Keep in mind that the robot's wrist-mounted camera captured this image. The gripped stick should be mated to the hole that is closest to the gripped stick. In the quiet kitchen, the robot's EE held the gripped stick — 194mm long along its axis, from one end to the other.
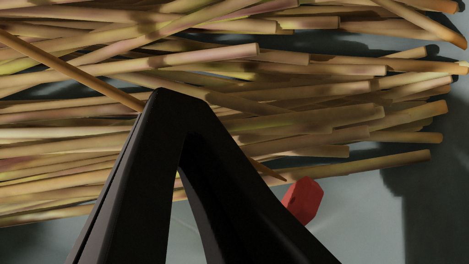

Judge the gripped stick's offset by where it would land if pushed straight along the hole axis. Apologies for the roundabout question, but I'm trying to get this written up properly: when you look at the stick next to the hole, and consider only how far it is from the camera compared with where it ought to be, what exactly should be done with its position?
Move it closer to the camera

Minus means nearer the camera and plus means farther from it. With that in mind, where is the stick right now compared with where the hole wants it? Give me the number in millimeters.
+3.1 mm

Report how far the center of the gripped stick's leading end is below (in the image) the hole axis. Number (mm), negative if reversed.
-3.3

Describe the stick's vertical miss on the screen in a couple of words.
Too far up

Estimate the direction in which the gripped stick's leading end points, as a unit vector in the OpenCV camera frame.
[0.83, 0.44, 0.34]

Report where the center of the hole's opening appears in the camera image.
(292, 200)

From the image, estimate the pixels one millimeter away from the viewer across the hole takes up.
1.5

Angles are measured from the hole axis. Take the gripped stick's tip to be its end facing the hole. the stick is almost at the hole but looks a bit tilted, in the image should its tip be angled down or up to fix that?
its tip should be angled down.

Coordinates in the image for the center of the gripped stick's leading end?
(287, 181)

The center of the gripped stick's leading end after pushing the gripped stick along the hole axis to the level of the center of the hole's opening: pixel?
(296, 187)

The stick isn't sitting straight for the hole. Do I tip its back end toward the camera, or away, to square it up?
Away

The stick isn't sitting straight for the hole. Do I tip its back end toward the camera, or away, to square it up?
Away

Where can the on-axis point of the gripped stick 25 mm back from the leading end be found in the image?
(205, 139)

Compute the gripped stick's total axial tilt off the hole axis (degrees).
9.0 degrees
